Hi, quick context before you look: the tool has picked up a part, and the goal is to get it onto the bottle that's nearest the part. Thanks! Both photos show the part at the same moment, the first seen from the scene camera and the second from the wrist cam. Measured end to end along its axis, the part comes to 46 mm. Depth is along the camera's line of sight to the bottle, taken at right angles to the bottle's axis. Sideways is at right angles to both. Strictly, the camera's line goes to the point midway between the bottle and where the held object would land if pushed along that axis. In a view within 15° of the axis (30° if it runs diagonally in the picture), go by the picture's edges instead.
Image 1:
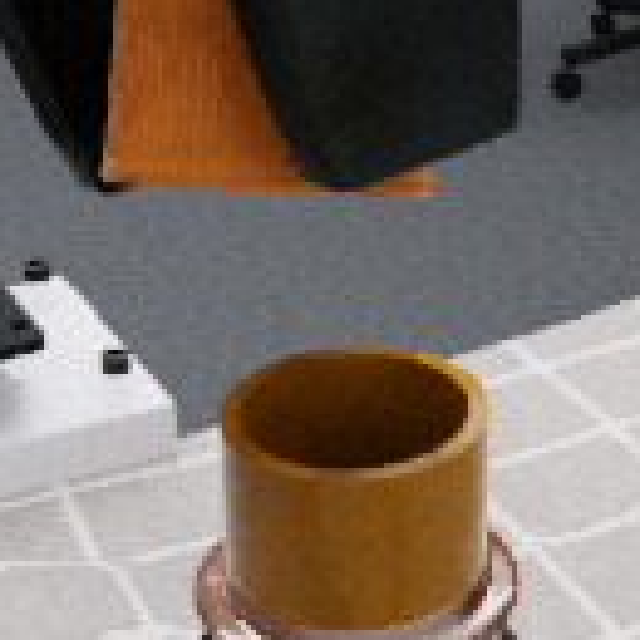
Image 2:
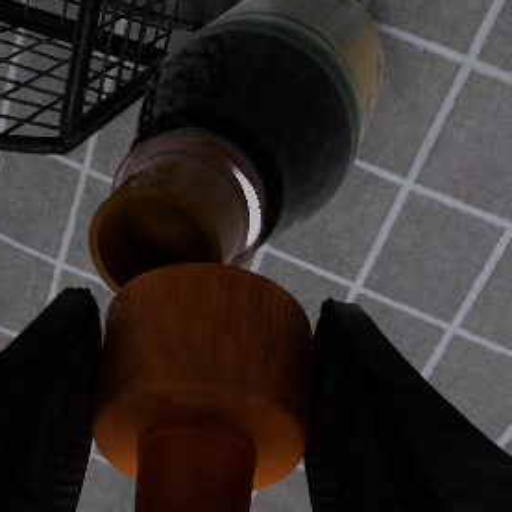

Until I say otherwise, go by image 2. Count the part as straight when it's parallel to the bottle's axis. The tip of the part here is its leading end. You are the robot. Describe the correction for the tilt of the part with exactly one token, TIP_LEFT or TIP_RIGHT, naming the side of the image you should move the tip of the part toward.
TIP_RIGHT
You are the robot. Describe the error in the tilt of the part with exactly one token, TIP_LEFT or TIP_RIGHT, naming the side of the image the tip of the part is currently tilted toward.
TIP_LEFT
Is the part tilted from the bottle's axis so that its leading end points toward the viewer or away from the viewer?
toward
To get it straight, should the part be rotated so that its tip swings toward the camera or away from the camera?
Away from the camera
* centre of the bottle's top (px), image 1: [354, 409]
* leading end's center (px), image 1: [266, 188]
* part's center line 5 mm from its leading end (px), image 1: [269, 134]
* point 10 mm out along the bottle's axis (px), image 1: [351, 308]
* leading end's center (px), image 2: [208, 331]
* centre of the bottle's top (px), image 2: [153, 252]
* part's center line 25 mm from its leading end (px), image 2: [193, 482]
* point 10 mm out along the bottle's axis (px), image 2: [133, 279]
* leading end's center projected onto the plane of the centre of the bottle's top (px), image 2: [235, 280]
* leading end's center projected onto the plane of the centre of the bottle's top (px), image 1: [276, 347]
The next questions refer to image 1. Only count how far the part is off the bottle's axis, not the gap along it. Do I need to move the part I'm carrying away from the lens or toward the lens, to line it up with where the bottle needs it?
I need to move it toward the lens.
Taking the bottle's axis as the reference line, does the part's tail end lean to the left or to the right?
right
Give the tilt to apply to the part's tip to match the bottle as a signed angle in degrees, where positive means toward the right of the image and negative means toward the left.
+6°
